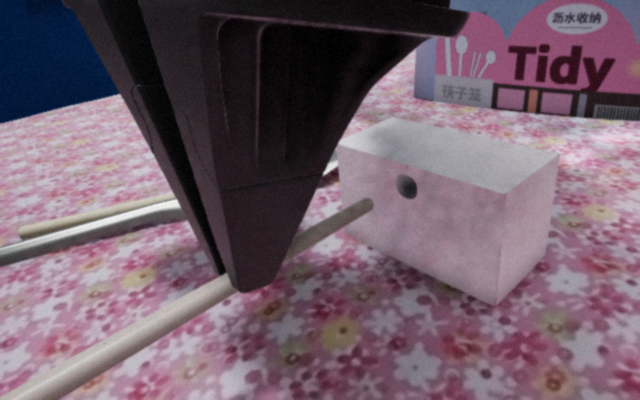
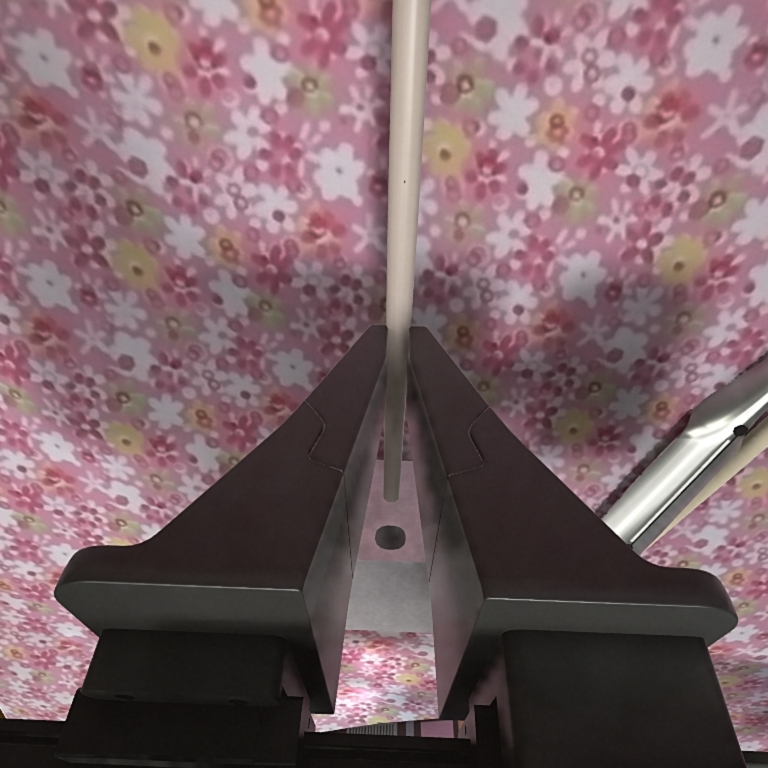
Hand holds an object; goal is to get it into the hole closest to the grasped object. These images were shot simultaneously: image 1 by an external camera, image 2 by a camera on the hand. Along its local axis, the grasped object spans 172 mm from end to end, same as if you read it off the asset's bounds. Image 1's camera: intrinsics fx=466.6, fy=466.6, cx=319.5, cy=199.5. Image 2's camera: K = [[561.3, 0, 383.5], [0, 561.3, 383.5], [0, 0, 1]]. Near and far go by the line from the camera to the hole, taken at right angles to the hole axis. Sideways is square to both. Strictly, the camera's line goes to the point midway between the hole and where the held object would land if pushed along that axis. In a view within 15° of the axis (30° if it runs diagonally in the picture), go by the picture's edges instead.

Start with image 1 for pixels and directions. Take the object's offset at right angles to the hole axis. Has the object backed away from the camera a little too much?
No
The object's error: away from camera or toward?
Toward the camera.
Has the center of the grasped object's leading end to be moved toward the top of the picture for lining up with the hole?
No
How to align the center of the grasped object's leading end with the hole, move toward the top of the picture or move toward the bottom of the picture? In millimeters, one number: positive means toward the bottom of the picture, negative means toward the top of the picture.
+1.5
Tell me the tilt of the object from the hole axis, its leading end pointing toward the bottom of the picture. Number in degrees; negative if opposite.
0
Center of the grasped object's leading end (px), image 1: (369, 203)
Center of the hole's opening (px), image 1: (406, 186)
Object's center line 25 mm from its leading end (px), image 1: (311, 236)
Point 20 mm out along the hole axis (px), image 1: (367, 209)
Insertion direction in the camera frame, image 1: [0.74, -0.39, 0.55]
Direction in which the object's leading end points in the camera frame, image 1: [0.74, -0.39, 0.55]
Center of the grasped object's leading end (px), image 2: (391, 497)
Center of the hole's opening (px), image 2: (390, 537)
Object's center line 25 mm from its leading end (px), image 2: (394, 426)
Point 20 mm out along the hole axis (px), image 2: (392, 489)
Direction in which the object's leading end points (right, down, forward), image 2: [-0.02, 0.82, 0.57]
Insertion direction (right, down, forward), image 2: [-0.02, 0.82, 0.57]
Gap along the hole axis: 19.0 mm
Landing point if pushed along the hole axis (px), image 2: (389, 543)
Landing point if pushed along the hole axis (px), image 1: (406, 181)
